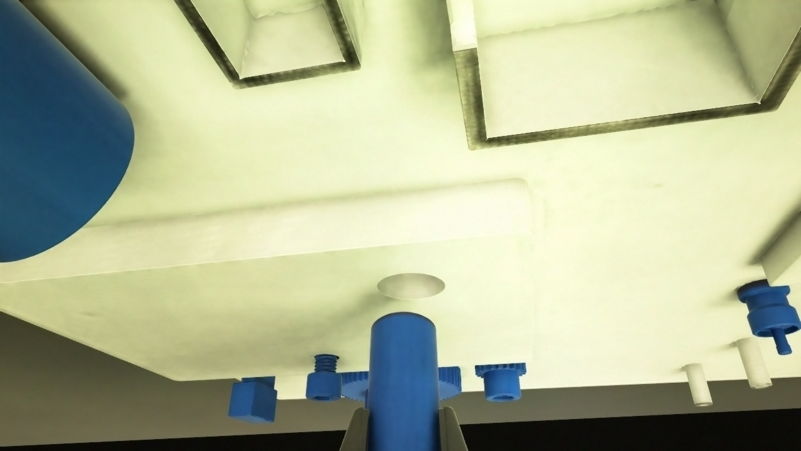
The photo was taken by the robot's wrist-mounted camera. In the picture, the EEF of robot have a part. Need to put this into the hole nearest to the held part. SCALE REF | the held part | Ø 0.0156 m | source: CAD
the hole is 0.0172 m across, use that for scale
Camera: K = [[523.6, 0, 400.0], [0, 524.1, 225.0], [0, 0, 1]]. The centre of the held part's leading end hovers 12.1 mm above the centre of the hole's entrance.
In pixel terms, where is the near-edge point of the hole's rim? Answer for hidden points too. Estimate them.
[411, 273]
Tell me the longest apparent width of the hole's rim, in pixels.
67 px
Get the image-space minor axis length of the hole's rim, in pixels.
26 px
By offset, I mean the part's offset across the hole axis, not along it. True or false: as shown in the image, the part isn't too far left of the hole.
False
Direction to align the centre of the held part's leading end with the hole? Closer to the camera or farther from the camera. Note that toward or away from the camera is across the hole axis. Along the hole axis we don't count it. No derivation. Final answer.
farther
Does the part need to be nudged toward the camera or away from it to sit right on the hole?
Away from it
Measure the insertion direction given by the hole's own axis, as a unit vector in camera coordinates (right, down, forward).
[0.00, -0.87, 0.49]
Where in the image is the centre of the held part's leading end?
[403, 329]
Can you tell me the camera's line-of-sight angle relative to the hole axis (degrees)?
67 deg
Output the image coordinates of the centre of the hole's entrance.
[411, 287]
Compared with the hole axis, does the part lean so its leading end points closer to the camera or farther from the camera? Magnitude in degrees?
farther, 16 deg
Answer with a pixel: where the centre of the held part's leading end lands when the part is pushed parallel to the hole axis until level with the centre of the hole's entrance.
[403, 282]
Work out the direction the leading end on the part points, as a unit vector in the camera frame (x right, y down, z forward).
[0.00, -0.71, 0.71]
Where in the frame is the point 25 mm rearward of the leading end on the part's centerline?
[403, 431]
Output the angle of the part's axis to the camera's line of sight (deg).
56 deg
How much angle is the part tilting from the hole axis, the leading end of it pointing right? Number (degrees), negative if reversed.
0
